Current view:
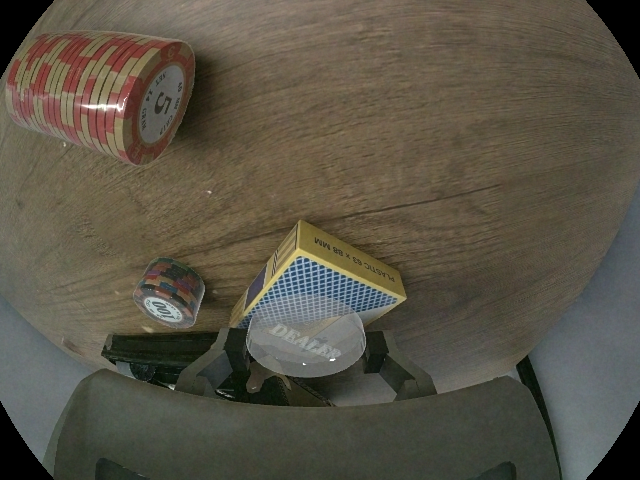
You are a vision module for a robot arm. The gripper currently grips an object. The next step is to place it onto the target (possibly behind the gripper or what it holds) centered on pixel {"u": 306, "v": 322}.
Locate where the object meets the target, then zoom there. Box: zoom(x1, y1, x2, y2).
zoom(130, 140, 460, 470)
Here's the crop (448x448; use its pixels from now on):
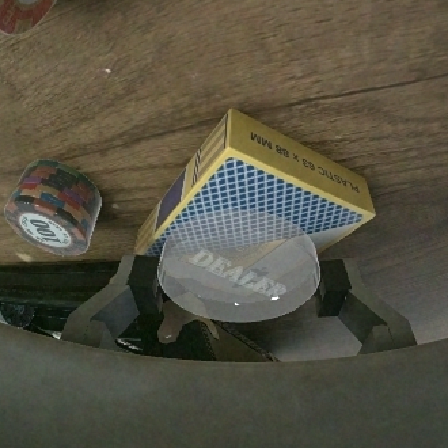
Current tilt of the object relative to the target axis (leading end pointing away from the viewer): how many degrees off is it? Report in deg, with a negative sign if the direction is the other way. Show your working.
Leading end at (239, 264)
10 mm back along its center line: (239, 285)
If it were straight, that would be at (238, 287)
The difference has a component of 1.9 px toward the viewer
At about 1.04 px/mm, that's 1.9 / 1.04 = 1.8 mm
Its rear end leans asin(1.8 / 10) = 10° that way, so its leading end points away from the viewer
Answer: +10
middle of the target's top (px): (240, 247)
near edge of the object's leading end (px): (239, 208)
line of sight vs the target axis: 60 degrees
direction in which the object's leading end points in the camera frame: [-0.03, -0.50, 0.86]
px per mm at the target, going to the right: 2.5
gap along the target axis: 8.4 mm
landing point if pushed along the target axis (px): (239, 246)
